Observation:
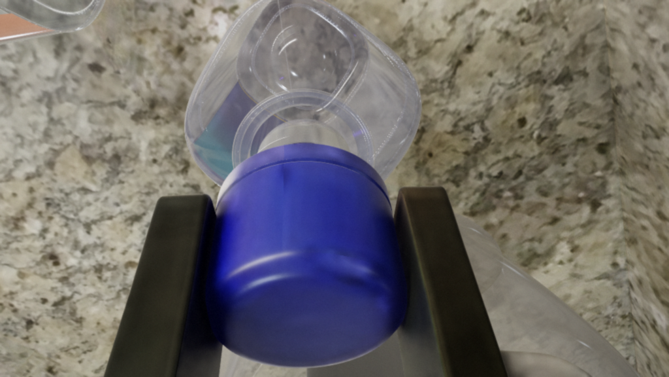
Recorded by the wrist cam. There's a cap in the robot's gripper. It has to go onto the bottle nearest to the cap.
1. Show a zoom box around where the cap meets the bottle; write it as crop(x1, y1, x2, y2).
crop(180, 80, 470, 370)
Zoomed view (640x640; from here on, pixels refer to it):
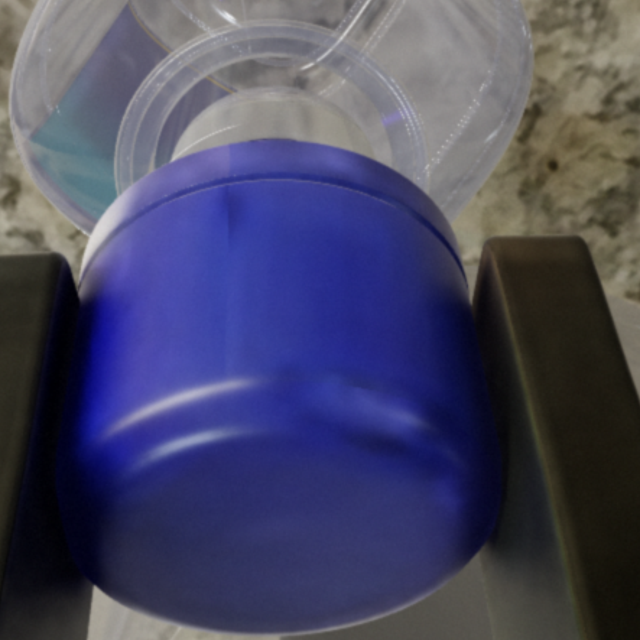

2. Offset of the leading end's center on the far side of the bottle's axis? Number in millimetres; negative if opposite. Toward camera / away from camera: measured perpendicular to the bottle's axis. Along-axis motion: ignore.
0.1

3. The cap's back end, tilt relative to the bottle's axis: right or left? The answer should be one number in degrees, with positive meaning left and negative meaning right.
-0.6

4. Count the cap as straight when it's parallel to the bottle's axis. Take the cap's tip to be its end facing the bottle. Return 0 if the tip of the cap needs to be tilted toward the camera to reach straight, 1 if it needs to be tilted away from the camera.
1

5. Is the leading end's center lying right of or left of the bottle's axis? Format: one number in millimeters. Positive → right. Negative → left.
-0.1
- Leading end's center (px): (274, 288)
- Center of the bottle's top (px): (275, 255)
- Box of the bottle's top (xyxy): [128, 117, 418, 378]
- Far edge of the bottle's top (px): (276, 379)
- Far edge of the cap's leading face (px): (275, 405)
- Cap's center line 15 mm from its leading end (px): (278, 440)
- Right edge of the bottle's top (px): (419, 254)
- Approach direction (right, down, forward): [-0.07, -0.42, 0.91]
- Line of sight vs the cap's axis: 45.4 deg
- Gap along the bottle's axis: 6.1 mm
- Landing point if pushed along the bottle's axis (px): (274, 256)
